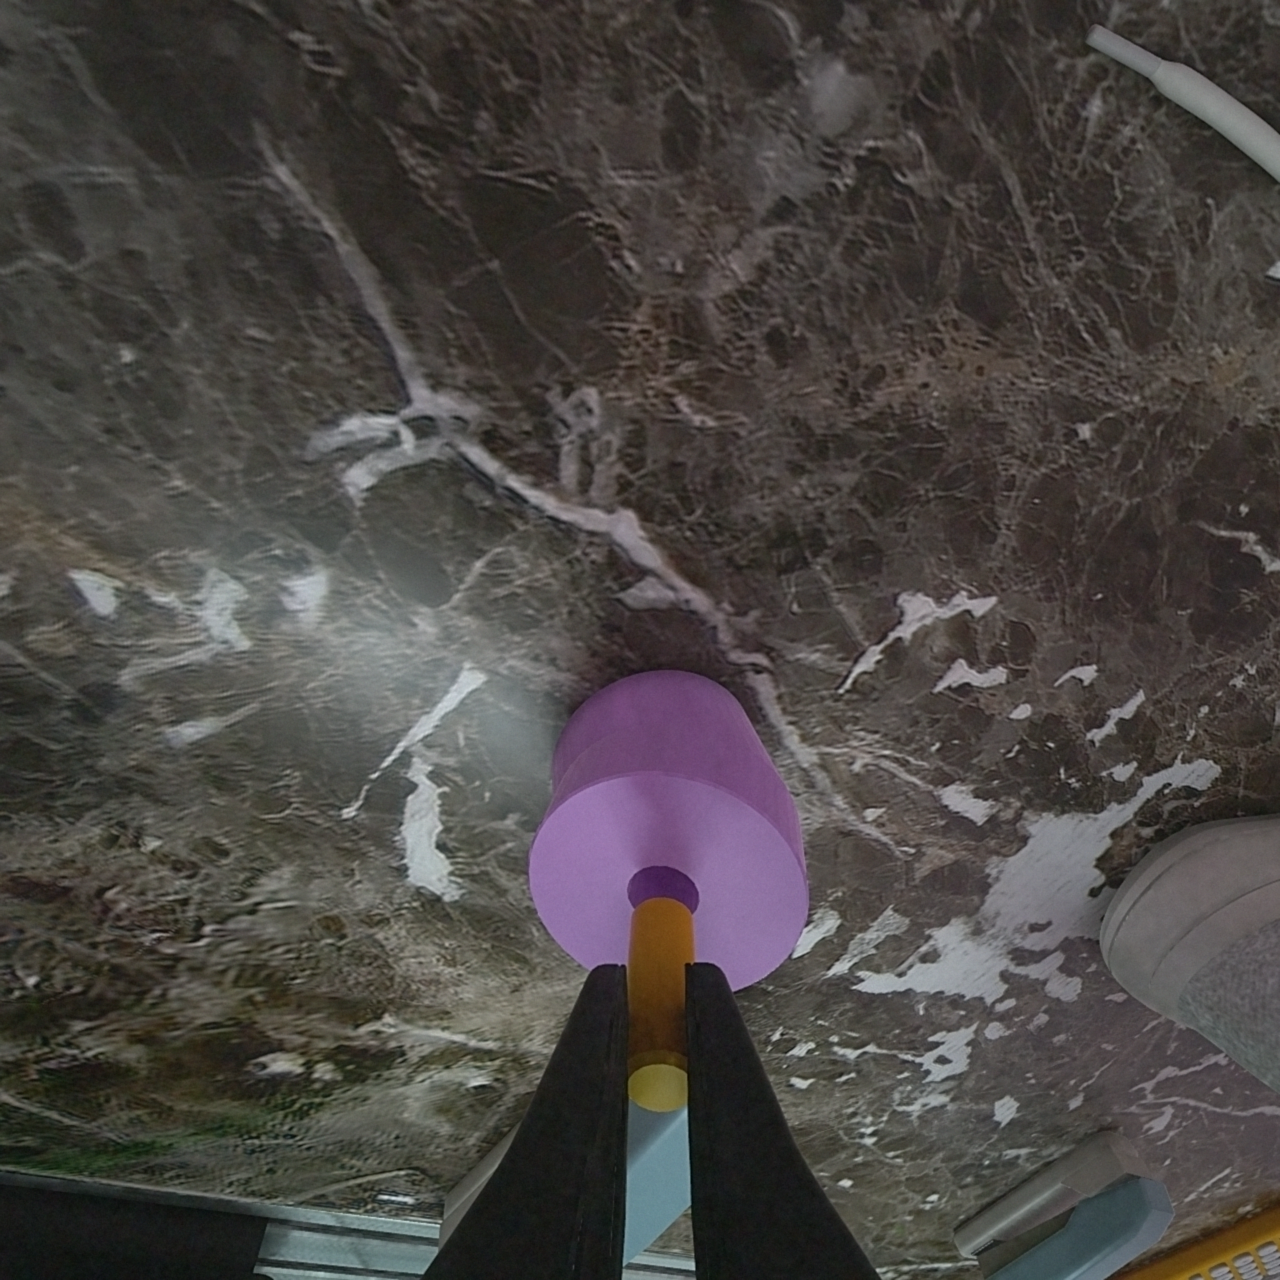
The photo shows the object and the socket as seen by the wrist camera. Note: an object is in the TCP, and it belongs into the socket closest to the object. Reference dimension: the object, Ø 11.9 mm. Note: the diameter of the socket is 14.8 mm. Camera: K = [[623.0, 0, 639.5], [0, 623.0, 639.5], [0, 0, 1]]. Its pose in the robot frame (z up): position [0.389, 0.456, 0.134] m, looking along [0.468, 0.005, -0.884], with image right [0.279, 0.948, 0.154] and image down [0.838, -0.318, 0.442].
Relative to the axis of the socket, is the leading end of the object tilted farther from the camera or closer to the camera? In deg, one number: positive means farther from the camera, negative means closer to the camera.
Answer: +2
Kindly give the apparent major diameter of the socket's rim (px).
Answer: 74
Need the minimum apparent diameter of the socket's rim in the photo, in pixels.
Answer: 57
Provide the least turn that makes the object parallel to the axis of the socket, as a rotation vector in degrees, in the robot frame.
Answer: [7, -1, 1]
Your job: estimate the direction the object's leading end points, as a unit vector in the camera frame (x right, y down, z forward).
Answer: [0.04, -0.33, 0.94]
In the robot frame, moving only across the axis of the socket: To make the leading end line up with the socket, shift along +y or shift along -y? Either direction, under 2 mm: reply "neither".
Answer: neither
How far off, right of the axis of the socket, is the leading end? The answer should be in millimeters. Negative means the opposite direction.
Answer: +1
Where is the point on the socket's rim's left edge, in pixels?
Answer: (626, 887)
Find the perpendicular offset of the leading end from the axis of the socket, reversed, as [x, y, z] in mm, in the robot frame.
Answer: [1.6, -1.3, -0.1]
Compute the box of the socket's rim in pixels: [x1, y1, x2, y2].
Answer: [627, 865, 699, 923]
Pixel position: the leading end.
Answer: (661, 918)
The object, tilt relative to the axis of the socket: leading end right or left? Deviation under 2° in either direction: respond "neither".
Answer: left
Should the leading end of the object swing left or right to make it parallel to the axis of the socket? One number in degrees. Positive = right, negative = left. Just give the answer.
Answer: +7
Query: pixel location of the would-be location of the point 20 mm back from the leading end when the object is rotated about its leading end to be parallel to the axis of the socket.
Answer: (646, 1013)
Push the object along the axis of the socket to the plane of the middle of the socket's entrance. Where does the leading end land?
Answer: (666, 888)
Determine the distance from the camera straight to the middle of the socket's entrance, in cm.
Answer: 13.7 cm
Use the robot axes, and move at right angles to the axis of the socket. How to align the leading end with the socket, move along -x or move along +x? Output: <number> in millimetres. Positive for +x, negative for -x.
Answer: +2
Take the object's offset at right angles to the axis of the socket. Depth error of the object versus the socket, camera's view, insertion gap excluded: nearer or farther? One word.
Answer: nearer
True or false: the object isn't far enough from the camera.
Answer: True
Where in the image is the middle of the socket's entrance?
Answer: (662, 895)
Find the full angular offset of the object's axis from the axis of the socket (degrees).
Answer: 7
